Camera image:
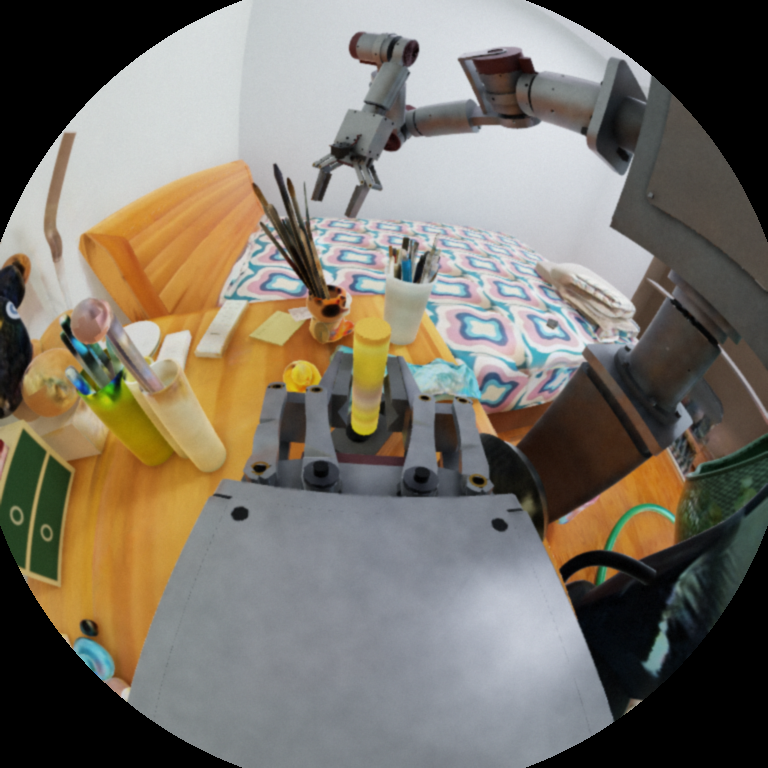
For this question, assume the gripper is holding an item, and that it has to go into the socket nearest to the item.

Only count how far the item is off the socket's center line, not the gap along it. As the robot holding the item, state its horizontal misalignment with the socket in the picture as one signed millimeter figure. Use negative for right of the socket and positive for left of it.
-4 mm

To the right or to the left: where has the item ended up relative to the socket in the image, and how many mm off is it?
To the right, 4 mm

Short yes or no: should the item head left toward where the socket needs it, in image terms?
Yes

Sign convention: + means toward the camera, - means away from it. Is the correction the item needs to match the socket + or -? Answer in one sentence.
The correction is +.

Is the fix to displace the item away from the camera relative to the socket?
No

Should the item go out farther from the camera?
No
